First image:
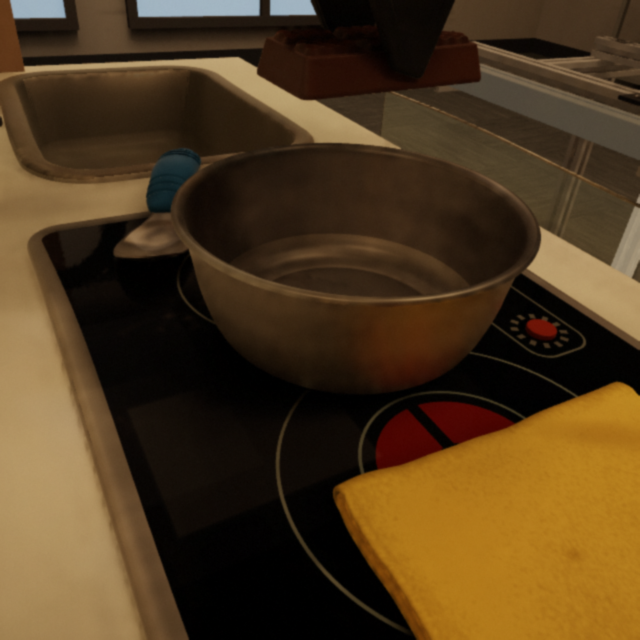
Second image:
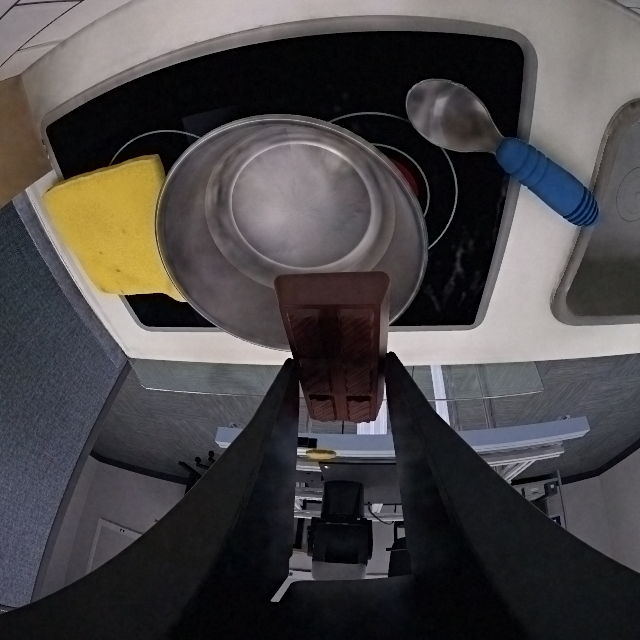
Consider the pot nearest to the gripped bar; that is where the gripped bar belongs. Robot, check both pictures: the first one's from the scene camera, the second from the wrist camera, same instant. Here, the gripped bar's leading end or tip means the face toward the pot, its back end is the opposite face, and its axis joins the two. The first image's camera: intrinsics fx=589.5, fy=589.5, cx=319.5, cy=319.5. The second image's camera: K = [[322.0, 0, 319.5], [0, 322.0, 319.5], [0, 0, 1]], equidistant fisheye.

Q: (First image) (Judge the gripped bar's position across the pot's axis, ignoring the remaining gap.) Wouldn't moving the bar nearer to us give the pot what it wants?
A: Yes
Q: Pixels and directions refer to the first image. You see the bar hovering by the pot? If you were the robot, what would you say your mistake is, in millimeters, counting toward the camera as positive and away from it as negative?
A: -28.5 mm
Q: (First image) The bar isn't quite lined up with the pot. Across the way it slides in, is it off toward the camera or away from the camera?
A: away
